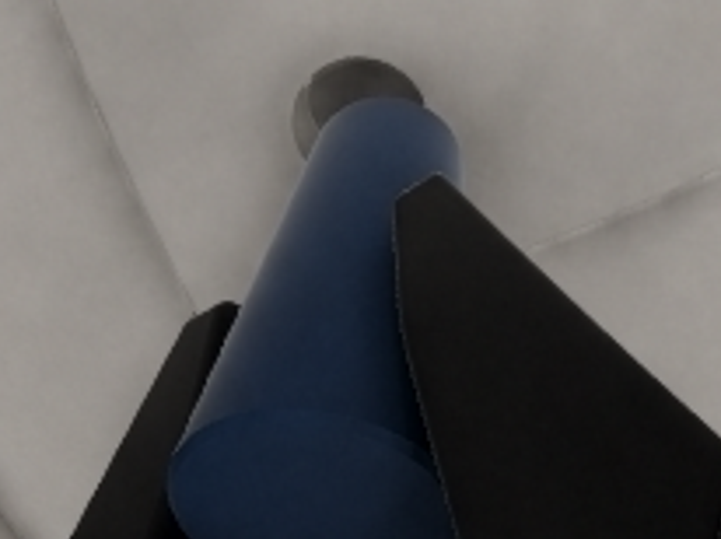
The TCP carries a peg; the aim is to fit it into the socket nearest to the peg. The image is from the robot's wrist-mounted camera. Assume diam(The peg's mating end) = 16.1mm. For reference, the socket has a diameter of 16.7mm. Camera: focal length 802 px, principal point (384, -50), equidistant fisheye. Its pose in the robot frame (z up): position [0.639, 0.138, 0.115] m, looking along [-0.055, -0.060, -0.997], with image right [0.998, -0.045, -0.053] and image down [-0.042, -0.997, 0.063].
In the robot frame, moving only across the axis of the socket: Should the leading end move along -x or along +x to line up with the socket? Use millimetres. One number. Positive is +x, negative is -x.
-4.0

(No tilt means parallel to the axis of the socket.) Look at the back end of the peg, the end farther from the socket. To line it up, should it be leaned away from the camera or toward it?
Toward it

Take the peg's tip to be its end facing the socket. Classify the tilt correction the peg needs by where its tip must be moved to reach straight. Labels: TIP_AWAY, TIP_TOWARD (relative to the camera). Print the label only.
TIP_AWAY

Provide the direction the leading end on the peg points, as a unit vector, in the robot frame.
[0.03, 0.07, -1.00]

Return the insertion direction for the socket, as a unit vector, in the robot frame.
[0.00, 0.00, -1.00]

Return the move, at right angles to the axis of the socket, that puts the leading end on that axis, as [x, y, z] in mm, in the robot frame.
[-4.0, 0.8, 0.0]
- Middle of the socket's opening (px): (359, 124)
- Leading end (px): (387, 165)
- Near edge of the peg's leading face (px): (403, 96)
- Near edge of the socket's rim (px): (374, 59)
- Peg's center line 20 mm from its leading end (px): (367, 257)
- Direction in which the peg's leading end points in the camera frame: [0.08, -0.13, 0.99]
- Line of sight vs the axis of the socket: 17°
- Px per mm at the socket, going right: 8.1
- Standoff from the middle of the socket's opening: 13.7 mm
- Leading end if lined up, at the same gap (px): (349, 159)
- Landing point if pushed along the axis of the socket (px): (392, 129)
